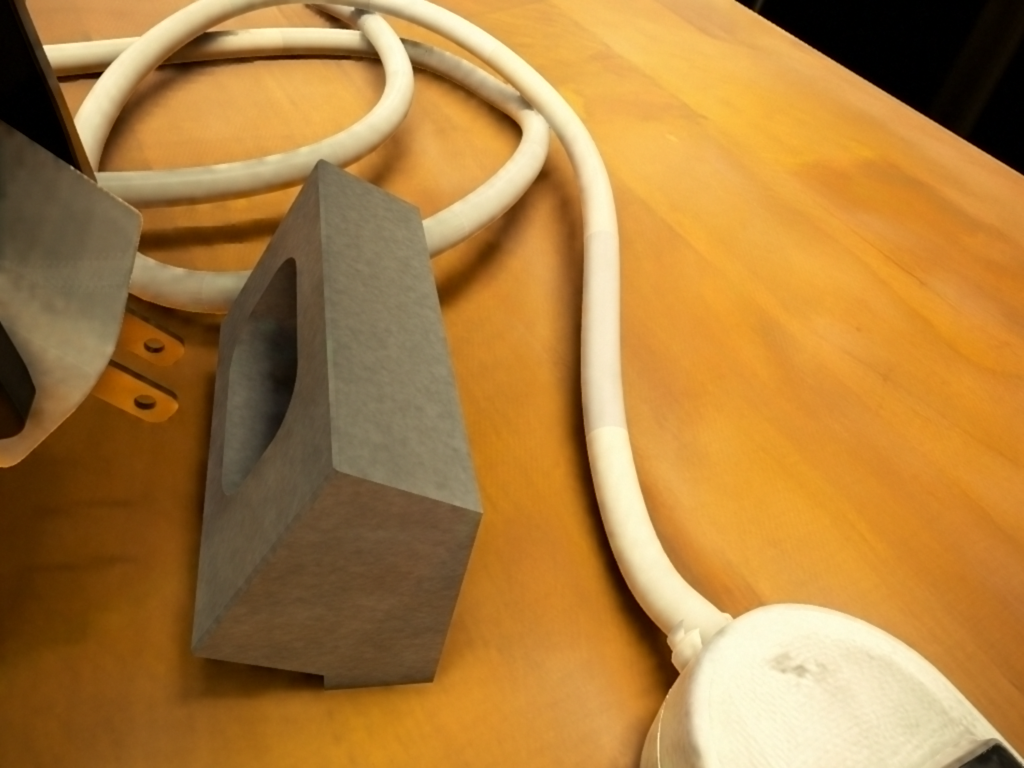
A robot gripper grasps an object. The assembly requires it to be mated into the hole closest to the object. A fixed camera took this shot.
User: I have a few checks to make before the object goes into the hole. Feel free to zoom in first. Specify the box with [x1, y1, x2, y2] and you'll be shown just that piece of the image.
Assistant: [0, 100, 620, 720]
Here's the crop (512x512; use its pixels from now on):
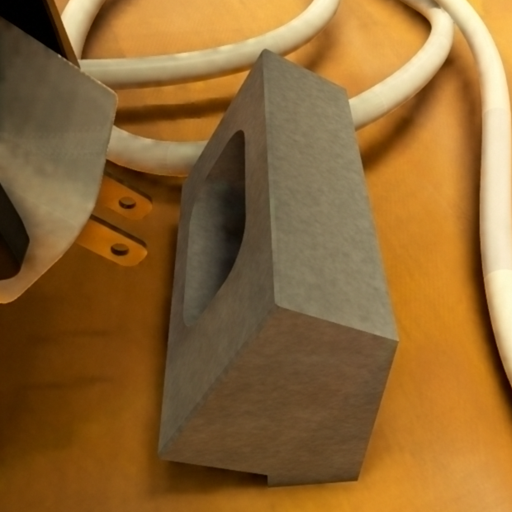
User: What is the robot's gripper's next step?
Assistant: Swing the object's back end 11° down in the image and 10° away from the camera, pivoting on its leading end. Shift the object 6.4 mm up in the image and 4.8 mm away from the camera. Then slide it straight in.
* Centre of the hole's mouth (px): (214, 222)
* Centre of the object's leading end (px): (144, 234)
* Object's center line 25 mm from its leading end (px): (12, 163)
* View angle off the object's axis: 69°
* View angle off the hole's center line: 75°
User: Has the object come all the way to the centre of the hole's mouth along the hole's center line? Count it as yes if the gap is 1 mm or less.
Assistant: No
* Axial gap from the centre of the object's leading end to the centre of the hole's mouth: 12.9 mm
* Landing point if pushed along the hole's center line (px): (209, 254)
